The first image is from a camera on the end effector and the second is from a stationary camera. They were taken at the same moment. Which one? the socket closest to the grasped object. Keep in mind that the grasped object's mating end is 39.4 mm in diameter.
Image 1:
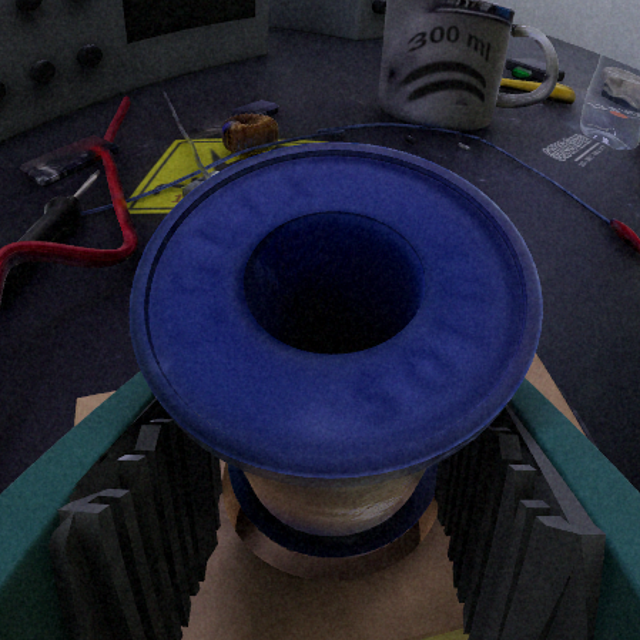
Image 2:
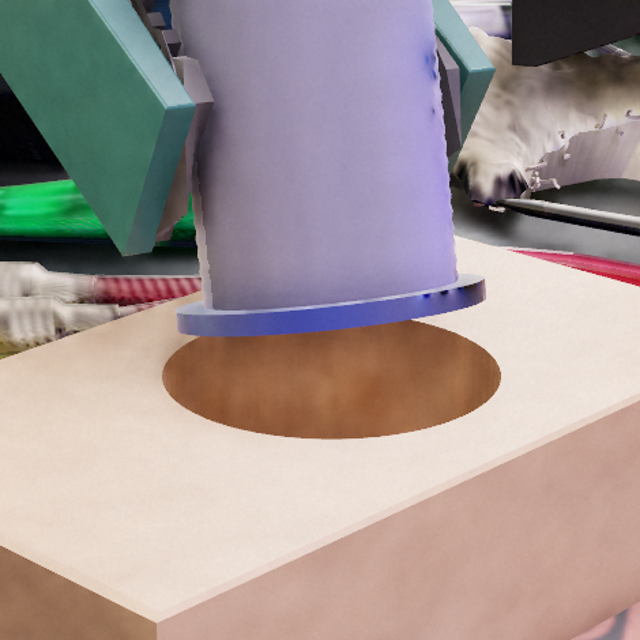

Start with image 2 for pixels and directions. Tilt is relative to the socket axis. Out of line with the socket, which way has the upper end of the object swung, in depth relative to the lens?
Away from the lens
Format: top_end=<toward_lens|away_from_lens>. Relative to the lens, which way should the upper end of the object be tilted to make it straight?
top_end=toward_lens
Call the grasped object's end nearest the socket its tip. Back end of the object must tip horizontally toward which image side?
Right
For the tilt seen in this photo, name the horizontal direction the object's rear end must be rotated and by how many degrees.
Right, 6°
